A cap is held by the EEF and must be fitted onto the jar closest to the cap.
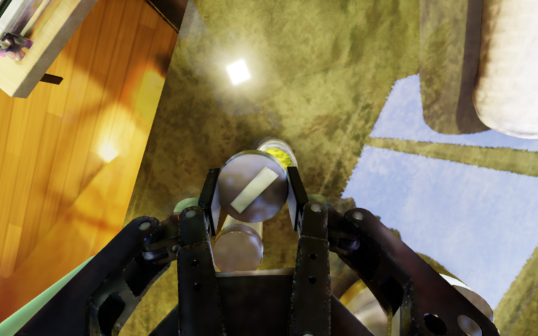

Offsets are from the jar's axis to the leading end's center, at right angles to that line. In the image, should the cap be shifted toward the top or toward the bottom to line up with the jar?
Toward the top

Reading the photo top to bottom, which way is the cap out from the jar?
Toward the bottom

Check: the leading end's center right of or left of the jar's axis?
Left

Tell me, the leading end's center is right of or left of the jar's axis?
Left
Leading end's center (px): [253, 183]
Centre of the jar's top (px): [272, 171]
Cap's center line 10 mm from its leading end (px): [253, 187]
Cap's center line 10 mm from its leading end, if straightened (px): [252, 187]
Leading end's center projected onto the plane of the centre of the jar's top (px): [256, 173]
